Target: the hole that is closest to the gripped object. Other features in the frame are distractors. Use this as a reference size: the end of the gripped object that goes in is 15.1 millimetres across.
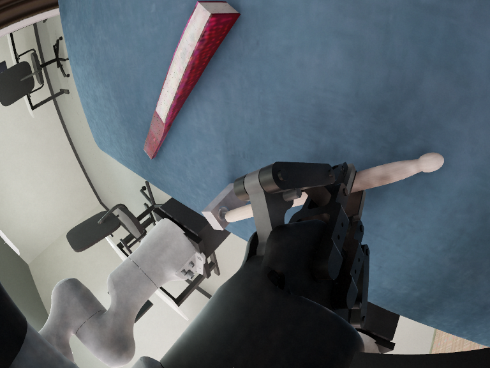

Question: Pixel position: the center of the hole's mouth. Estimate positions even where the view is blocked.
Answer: [223, 213]
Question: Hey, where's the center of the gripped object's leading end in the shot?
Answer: [228, 217]
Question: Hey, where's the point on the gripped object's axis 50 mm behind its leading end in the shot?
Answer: [255, 210]
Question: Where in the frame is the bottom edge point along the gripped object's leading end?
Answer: [229, 222]
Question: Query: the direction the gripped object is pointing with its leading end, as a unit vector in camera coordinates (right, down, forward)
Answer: [-0.64, 0.25, 0.73]
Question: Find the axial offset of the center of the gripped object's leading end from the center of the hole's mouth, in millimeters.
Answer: 6 mm
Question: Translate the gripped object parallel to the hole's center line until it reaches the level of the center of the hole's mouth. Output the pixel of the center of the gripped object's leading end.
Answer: [226, 217]
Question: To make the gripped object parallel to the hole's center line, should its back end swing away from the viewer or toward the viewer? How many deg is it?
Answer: Away, 2.6°
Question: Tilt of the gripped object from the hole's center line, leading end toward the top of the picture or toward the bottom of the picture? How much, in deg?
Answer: Down, 8.5°
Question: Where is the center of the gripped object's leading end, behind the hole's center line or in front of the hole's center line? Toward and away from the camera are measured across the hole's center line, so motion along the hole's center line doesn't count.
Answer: Behind
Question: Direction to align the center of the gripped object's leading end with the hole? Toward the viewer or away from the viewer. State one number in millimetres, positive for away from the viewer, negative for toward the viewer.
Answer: -4
